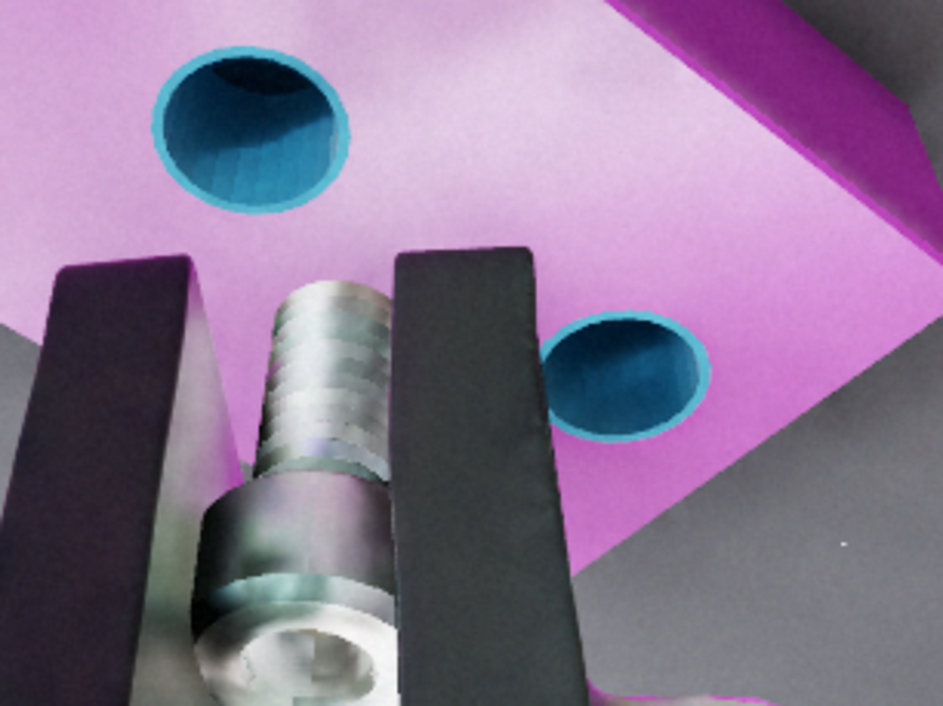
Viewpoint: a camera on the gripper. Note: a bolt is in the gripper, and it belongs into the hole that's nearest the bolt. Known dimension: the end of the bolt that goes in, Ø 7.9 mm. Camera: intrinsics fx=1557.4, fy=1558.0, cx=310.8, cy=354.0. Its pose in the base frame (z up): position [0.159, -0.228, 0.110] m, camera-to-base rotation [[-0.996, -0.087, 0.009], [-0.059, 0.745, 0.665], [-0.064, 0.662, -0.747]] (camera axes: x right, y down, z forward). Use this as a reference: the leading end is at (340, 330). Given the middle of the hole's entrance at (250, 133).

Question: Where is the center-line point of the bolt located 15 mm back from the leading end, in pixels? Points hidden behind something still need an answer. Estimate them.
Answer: (321, 530)
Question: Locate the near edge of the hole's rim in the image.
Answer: (258, 56)
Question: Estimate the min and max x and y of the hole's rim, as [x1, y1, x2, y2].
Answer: [162, 55, 339, 206]
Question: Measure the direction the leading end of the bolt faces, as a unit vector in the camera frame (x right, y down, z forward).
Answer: [0.08, -0.71, 0.70]
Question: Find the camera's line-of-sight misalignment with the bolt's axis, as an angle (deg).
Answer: 44
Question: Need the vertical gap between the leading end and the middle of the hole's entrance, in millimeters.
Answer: 16.7
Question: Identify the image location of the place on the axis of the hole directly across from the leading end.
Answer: (223, 294)
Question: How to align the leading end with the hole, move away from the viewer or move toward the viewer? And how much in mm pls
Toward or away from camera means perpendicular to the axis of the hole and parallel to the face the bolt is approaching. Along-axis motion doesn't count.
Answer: 1.6 mm toward
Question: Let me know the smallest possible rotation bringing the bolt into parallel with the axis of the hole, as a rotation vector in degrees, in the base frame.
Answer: [4, -1, 0]
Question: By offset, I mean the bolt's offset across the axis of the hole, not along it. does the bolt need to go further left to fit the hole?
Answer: yes
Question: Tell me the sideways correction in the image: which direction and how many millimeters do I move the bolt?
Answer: Left, 7.0 mm
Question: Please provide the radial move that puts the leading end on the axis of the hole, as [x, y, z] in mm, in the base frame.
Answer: [6.9, -2.0, 0.0]
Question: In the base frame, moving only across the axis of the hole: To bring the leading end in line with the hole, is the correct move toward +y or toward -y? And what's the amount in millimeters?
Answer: 2.0 mm -y
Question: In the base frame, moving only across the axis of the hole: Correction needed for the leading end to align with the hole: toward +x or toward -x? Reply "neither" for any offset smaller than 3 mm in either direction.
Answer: +x
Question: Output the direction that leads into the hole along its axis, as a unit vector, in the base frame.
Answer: [0.00, 0.00, -1.00]
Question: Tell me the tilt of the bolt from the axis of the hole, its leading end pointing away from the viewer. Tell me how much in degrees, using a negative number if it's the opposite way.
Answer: -4
